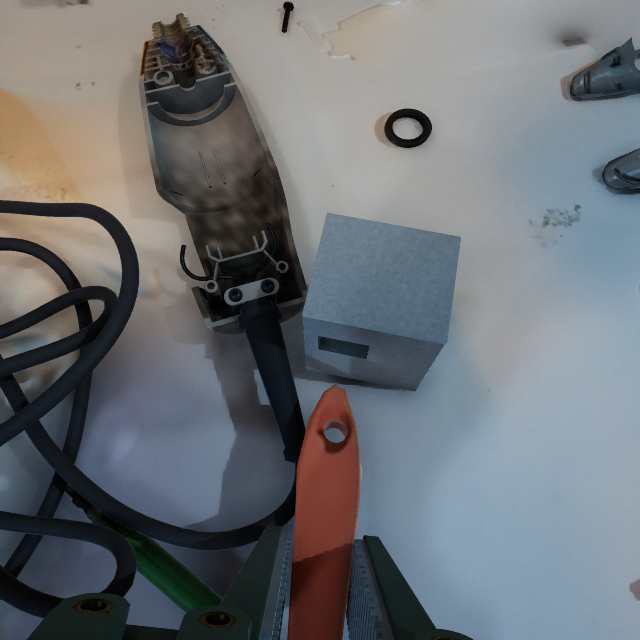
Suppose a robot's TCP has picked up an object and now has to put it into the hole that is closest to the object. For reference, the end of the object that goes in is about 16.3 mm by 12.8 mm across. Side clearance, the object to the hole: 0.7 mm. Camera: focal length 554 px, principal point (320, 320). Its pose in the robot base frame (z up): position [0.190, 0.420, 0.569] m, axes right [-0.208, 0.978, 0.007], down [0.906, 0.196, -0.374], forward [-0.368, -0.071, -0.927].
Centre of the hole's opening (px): (343, 347)
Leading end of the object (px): (336, 391)
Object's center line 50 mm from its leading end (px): (316, 548)
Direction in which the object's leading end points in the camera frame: [0.13, -0.89, 0.44]
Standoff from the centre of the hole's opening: 14.7 mm
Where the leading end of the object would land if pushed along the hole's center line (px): (344, 351)
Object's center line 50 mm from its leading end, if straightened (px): (304, 546)
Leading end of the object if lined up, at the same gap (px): (334, 388)

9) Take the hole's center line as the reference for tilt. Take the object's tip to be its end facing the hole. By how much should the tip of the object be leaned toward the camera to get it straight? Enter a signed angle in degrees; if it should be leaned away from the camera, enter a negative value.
4°

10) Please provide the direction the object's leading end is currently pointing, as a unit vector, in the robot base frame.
[-0.99, -0.08, -0.07]

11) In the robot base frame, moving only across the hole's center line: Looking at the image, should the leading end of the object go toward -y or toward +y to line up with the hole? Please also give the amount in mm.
-y, 0.7 mm

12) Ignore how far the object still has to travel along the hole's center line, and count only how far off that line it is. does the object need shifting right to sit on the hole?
no

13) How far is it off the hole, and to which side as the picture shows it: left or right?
0.8 mm to the right

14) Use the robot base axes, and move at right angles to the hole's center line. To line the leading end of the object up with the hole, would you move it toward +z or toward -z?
+z

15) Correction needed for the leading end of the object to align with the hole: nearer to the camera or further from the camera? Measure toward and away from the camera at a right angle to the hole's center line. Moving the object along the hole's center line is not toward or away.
Nearer

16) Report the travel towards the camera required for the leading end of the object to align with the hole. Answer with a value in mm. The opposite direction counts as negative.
+3.3

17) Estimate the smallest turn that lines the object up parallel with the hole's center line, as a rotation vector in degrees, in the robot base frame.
[0, 4, -4]

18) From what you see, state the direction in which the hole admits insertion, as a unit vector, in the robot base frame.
[-1.00, 0.00, 0.00]
